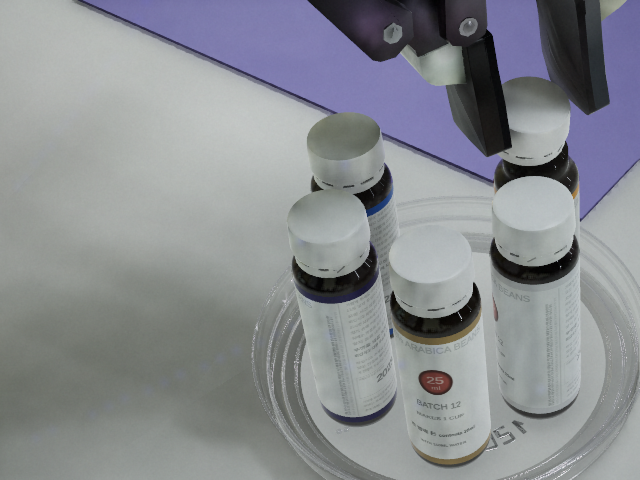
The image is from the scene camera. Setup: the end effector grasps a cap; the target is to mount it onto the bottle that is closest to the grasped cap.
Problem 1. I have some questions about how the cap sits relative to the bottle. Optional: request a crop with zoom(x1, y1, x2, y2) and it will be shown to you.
zoom(450, 40, 610, 200)
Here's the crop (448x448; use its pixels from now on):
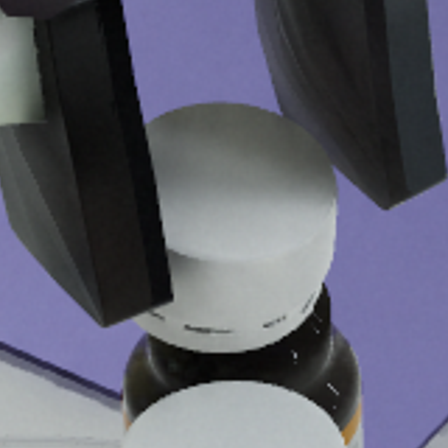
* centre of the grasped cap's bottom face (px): (215, 273)
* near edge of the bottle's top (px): (240, 369)
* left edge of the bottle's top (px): (145, 311)
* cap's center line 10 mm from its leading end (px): (222, 204)
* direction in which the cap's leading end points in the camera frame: [0.04, 0.61, 0.79]
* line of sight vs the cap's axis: 42 degrees
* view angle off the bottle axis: 49 degrees
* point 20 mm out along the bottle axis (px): (232, 151)
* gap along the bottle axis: 7.5 mm
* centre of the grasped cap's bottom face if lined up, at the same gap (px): (236, 249)
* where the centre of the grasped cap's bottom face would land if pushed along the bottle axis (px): (217, 331)
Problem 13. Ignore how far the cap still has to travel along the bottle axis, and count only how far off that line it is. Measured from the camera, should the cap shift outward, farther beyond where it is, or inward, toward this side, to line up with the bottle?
Outward
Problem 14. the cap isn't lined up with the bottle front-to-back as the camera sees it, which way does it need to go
back, away from the camera
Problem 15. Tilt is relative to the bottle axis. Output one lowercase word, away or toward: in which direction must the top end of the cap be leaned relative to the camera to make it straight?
away
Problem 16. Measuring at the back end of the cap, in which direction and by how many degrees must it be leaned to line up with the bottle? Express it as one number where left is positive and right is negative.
+6°
